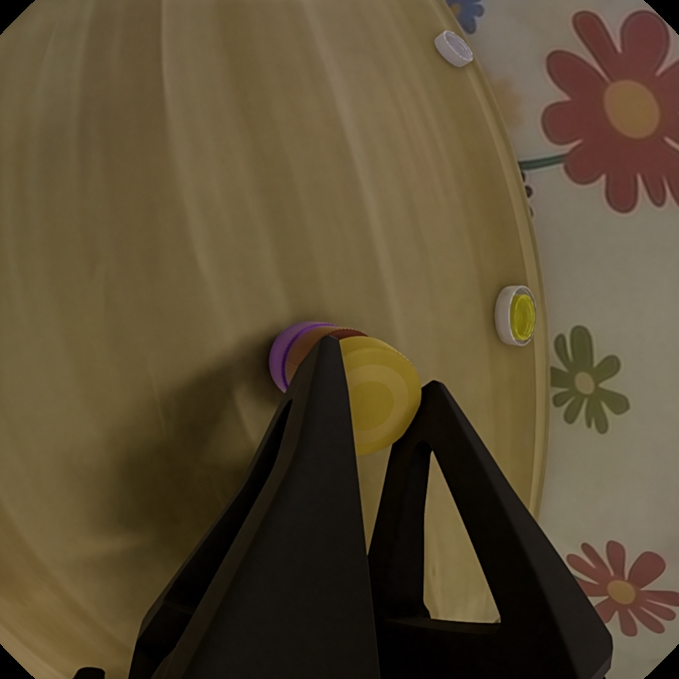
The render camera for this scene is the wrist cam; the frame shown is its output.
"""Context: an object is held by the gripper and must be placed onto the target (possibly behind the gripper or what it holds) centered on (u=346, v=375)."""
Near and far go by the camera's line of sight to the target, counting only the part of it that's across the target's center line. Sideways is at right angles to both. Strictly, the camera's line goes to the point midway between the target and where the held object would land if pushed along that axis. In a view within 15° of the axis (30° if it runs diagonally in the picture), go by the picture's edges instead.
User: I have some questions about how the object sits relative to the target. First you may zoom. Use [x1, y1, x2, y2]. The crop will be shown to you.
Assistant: [180, 200, 440, 460]
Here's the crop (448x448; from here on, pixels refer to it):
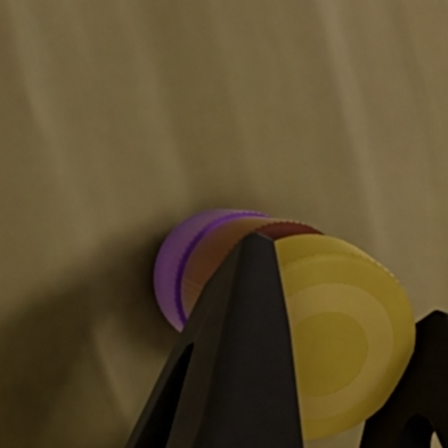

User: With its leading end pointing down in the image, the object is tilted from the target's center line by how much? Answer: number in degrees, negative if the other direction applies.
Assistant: -14

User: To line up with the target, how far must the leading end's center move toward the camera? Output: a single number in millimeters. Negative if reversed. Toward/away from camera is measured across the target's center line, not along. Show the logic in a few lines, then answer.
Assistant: Leading end at (302, 326), target at (286, 302)
Gap along the axis ≈ 13.8 mm
Pushed straight on, it lands at (263, 309)
Its miss has a component of 18.8 px toward the camera
Scale that way ≈ 4.87 px/mm
Offset = 18.8 / 4.87 = 3.9 mm
Answer: -3.9

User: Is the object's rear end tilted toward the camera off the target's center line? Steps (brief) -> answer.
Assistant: Leading end at (302, 326)
10 mm back along its center line: (323, 354)
If it were straight, that would be at (338, 341)
The difference has a component of 7.8 px toward the camera
At about 5.76 px/mm, that's 7.8 / 5.76 = 1.4 mm
Its rear end leans asin(1.4 / 10) = 8° that way, so its leading end points away from the camera
Answer: Yes
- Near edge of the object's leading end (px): (218, 289)
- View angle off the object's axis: 29 degrees
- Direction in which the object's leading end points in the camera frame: [-0.24, -0.24, 0.94]
